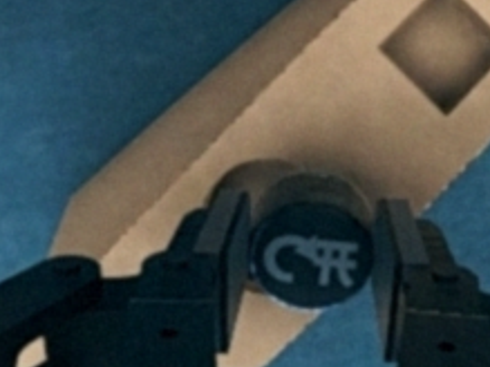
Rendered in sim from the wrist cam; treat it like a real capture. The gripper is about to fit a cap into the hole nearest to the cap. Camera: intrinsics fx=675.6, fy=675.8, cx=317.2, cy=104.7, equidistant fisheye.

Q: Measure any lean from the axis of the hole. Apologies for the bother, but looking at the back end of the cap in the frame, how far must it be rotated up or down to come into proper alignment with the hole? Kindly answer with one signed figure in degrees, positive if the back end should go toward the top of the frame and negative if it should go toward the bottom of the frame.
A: +17°
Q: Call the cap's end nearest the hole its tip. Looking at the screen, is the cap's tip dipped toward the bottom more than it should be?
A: No
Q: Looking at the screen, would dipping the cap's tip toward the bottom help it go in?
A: Yes
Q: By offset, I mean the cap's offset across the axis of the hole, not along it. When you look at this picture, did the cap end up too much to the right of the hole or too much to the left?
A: right
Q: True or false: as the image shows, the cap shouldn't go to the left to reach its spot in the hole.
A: False
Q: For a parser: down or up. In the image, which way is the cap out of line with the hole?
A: up
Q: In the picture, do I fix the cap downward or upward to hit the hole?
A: Fix it downward in the picture.
